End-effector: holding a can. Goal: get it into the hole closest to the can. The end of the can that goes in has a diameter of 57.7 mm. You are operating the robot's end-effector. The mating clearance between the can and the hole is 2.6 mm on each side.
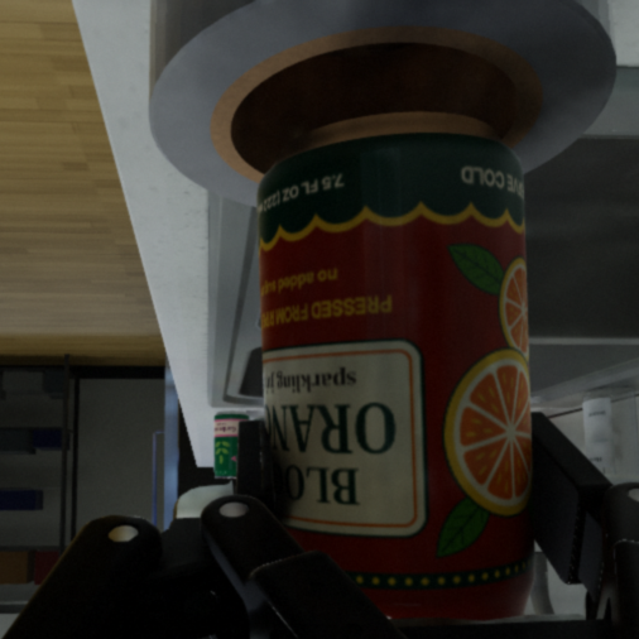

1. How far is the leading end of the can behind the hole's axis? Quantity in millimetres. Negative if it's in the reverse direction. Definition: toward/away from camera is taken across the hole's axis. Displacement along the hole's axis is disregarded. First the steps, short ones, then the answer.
Leading end at (383, 152), hole at (370, 131)
Gap along the axis ≈ 5.4 mm
Pushed straight in, it lands at (383, 129)
Its miss has a component of 0.1 px toward the viewer
Scale that way ≈ 2.24 px/mm
Offset = 0.1 / 2.24 = 0.0 mm
Final answer: 0.0
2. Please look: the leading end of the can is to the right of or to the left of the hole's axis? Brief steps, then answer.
Leading end at (383, 152), hole at (370, 131)
Gap along the axis ≈ 5.4 mm
Pushed straight in, it lands at (383, 129)
Its miss has a component of 13.2 px to the right
Scale that way ≈ 4.54 px/mm
Offset = 13.2 / 4.54 = 2.9 mm
Final answer: right
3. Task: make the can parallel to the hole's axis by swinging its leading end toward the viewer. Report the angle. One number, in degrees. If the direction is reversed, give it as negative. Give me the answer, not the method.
-8
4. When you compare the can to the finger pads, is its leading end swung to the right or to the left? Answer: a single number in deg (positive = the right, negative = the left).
0
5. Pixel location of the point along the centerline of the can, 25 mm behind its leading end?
(387, 264)
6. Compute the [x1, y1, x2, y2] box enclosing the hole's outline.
[230, 42, 518, 191]
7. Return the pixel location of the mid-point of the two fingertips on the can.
(384, 446)
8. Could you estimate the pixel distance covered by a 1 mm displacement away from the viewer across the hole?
2.2
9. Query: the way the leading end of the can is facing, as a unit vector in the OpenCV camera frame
[-0.04, -1.00, -0.01]
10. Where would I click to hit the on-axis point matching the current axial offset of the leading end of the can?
(370, 153)
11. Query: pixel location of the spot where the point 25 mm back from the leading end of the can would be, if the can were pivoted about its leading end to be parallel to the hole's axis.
(387, 260)
